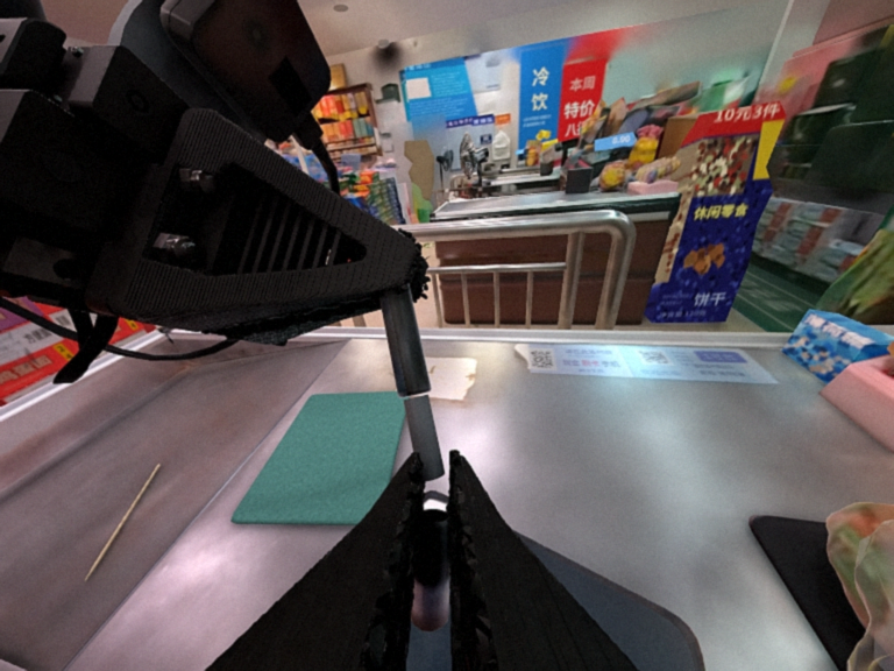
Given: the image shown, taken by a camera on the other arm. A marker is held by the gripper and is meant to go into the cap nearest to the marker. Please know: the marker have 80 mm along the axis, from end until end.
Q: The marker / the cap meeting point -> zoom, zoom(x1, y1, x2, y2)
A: zoom(320, 380, 550, 610)
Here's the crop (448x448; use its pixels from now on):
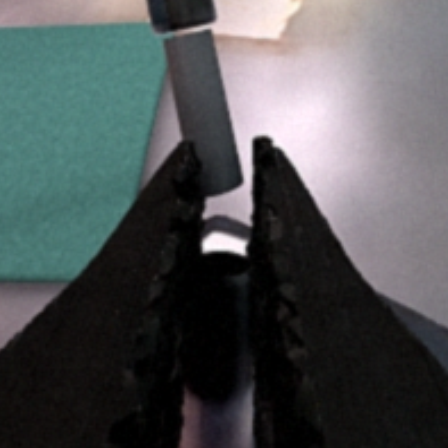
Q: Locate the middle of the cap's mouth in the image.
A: x=221, y=263
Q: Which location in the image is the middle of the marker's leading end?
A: x=218, y=187
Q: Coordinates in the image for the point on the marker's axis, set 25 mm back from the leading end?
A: x=185, y=23
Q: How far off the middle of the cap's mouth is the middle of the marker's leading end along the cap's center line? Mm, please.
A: 11.8 mm
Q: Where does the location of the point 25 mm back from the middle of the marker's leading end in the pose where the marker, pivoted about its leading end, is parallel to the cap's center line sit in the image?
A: x=225, y=19
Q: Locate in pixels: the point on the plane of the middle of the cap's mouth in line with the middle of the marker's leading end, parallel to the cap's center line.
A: x=214, y=273
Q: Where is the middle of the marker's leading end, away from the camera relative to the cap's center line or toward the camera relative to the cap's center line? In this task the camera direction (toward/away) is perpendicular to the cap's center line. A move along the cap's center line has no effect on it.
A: toward
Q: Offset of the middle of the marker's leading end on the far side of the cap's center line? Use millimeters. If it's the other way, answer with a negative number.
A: -3.5
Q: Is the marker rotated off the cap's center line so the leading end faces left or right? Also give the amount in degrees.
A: right, 14.9°
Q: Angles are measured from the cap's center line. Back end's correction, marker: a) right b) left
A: a
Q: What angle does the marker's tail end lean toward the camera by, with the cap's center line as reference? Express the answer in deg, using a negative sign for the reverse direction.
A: -1.2
